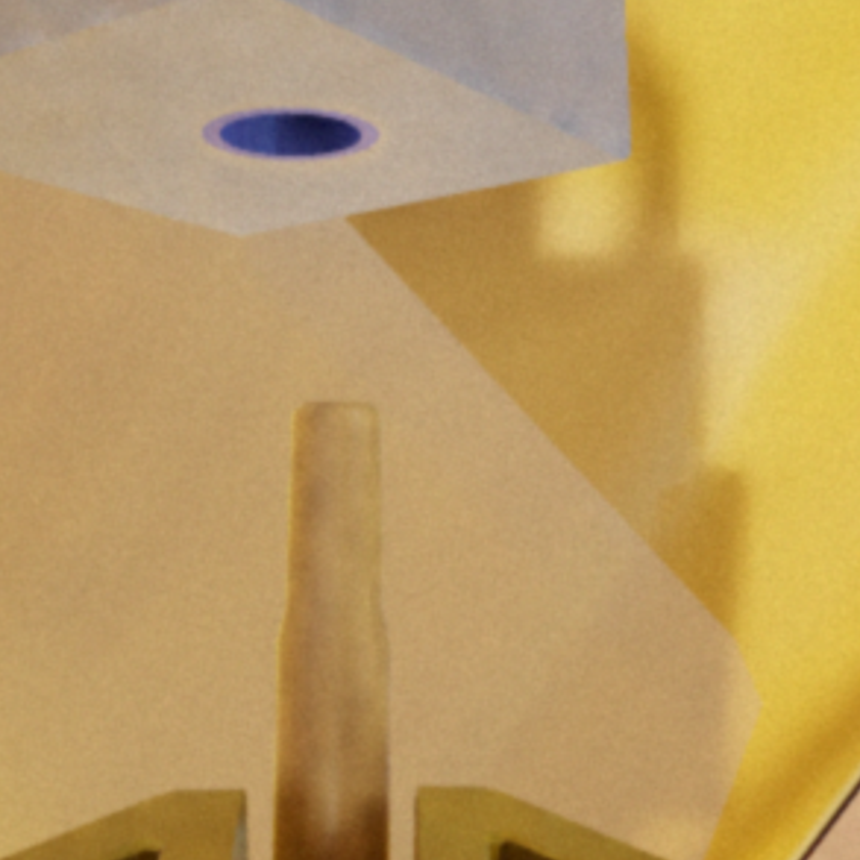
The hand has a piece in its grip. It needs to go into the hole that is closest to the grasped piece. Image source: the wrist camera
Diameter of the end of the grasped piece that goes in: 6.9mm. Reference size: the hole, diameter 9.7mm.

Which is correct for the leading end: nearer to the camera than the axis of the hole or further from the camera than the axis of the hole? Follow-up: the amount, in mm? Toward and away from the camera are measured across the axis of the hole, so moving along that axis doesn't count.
nearer, 6.5 mm
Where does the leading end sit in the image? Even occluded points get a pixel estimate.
(336, 403)
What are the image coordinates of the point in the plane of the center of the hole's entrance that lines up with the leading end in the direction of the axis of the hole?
(336, 106)
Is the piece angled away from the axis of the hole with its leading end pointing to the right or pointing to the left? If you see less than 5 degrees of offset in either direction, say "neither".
neither
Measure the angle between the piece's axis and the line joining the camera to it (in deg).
87 degrees
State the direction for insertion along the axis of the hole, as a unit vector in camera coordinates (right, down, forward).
[-0.02, -0.98, 0.20]
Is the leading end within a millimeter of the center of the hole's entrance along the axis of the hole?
no
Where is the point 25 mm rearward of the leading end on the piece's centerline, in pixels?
(331, 818)
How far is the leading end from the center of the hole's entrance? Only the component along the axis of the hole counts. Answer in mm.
19.3 mm
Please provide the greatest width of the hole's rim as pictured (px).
143 px
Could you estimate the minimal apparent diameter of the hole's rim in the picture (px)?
43 px
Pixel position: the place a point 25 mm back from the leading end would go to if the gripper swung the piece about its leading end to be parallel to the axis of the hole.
(338, 824)
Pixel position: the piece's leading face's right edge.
(382, 403)
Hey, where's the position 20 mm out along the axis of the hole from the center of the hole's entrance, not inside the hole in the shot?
(290, 426)
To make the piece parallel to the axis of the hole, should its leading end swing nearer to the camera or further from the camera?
further
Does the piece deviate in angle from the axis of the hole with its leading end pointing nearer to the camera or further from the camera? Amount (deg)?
nearer, 5 degrees
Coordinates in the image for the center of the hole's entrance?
(290, 135)
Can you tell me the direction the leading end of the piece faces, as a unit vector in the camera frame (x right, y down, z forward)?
[0.00, -0.99, 0.12]
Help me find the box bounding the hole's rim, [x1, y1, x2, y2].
[219, 113, 362, 155]
